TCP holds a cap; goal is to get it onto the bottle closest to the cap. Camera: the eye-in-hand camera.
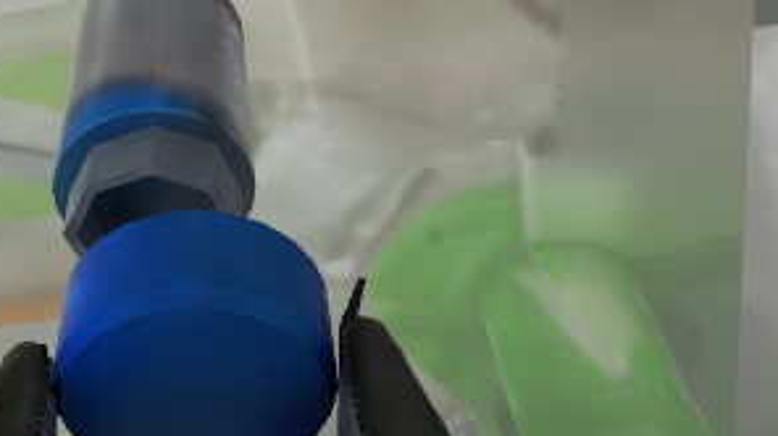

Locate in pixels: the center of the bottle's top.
[152, 234]
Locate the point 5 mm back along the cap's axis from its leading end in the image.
[195, 355]
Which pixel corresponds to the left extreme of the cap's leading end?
[62, 307]
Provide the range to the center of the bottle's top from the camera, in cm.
12.5 cm
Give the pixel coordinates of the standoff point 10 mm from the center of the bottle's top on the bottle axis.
[149, 307]
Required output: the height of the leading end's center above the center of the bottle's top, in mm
17 mm
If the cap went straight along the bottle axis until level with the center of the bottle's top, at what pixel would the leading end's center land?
[194, 181]
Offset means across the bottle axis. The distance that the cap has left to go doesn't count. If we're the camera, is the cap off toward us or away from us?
toward us
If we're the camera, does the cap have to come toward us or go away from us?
away from us
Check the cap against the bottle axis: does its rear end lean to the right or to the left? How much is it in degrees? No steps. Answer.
Left, 1°
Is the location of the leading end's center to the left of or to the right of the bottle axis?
Right
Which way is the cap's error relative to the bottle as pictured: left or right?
Right
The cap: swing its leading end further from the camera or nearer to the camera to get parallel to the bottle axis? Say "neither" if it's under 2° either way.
neither
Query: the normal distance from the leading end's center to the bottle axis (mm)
9 mm
